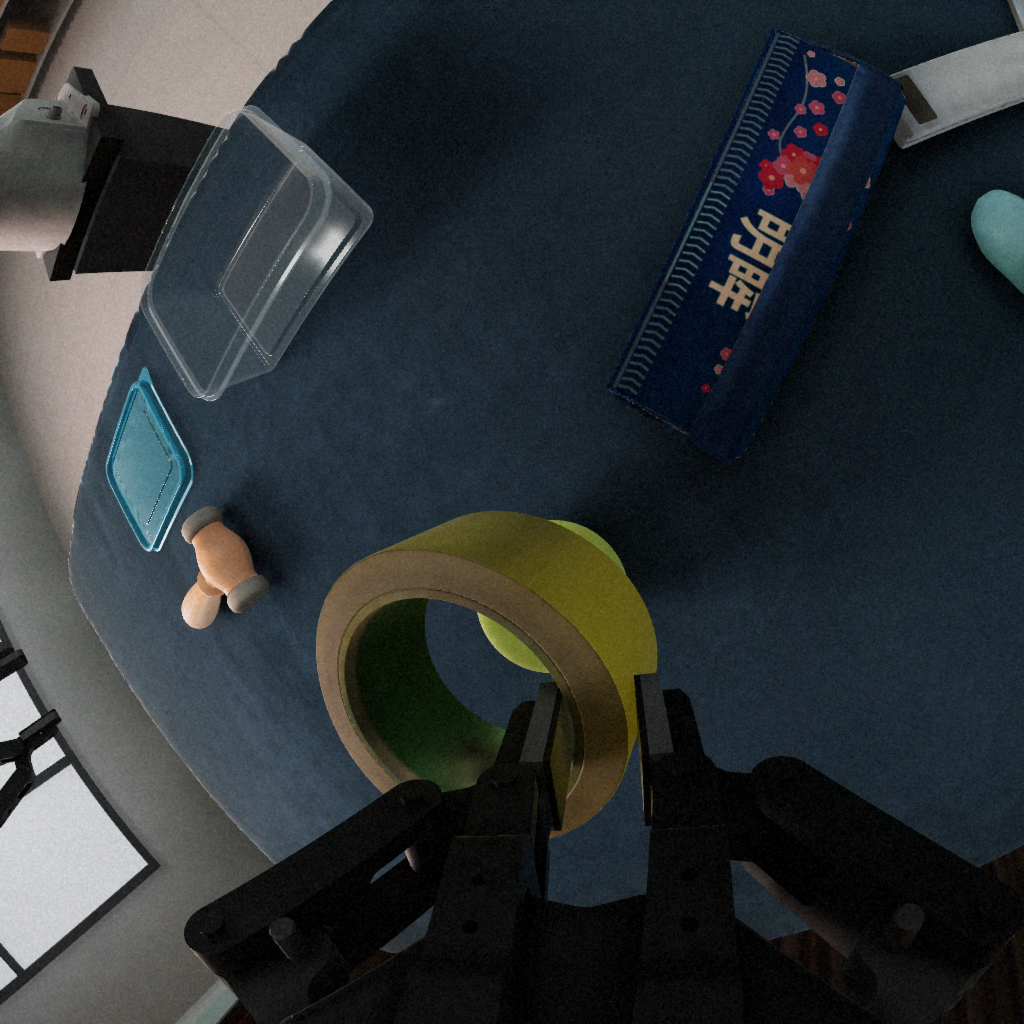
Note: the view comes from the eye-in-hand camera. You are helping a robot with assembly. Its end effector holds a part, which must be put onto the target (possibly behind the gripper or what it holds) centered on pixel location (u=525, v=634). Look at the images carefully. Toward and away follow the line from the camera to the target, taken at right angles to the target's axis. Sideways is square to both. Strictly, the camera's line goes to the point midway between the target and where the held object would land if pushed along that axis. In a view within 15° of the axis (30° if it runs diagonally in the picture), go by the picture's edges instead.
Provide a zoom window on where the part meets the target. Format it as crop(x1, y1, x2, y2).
crop(270, 410, 670, 810)
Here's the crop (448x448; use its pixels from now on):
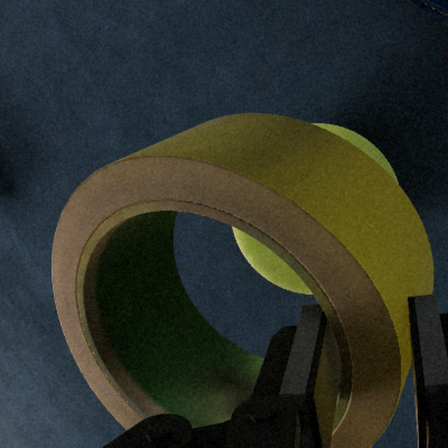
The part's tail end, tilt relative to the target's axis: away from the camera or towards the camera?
Towards
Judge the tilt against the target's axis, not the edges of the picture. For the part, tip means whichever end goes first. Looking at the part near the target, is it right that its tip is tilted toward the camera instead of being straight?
No
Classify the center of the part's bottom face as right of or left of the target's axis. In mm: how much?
0 mm
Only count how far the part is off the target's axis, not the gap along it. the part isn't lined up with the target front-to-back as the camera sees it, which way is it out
back, away from the camera
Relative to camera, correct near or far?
Near
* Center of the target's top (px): (286, 250)
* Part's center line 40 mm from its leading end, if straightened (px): (218, 343)
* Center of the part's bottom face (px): (273, 268)
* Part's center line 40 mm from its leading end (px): (215, 330)
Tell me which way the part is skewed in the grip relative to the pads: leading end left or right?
Right
